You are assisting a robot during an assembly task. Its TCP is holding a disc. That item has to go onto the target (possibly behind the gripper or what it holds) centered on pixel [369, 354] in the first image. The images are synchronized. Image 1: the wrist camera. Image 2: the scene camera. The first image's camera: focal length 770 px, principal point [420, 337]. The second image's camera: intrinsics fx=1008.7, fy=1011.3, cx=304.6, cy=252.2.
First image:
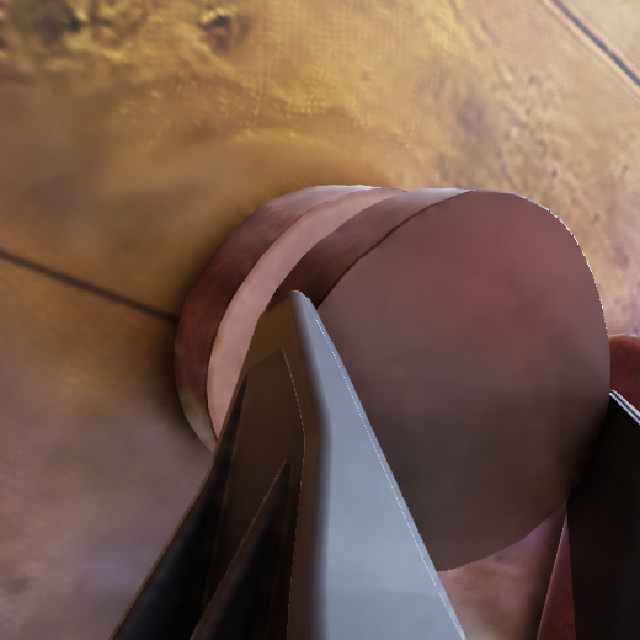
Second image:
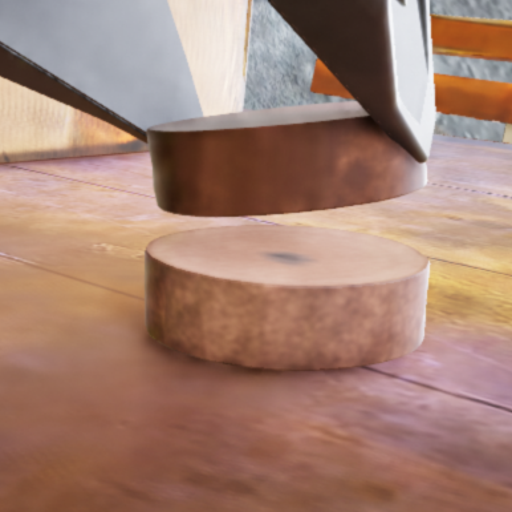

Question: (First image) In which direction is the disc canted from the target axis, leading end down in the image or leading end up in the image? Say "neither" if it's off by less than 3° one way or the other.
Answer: Up
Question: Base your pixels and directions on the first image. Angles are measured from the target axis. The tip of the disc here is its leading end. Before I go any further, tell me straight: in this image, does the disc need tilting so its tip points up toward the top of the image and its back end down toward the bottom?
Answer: No
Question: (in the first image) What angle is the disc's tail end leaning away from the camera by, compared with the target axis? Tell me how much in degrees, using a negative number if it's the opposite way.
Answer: -8
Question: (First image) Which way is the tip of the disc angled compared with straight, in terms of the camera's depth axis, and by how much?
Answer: Away from the camera, 8°
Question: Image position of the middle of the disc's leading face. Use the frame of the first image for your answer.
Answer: [412, 366]
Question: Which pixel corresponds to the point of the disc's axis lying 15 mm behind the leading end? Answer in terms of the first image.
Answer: [452, 388]
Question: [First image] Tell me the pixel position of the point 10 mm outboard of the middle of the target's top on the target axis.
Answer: [397, 365]
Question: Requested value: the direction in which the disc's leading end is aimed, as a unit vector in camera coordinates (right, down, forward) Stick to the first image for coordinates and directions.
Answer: [-0.46, -0.22, 0.86]
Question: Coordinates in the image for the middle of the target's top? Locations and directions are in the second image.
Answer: [288, 251]
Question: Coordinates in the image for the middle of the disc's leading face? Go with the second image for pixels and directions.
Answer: [294, 191]
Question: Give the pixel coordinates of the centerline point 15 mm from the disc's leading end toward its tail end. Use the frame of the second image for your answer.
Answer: [288, 129]
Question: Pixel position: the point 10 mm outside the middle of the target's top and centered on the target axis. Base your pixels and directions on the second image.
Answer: [291, 210]
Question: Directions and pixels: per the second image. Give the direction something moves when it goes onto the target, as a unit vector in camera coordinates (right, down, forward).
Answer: [-0.06, 0.97, 0.22]
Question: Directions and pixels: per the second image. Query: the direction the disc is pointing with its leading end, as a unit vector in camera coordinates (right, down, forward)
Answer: [0.09, 0.98, 0.20]
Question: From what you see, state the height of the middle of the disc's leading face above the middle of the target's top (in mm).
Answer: 14.6 mm
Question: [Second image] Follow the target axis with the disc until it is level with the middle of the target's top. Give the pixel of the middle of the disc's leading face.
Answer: [291, 250]
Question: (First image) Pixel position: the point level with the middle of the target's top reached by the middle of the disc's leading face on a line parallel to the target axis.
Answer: [371, 350]
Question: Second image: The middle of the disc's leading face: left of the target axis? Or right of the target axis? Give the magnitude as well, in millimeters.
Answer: Right, 0.5 mm
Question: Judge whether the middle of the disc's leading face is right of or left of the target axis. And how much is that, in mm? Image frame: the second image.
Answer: Right, 0.5 mm
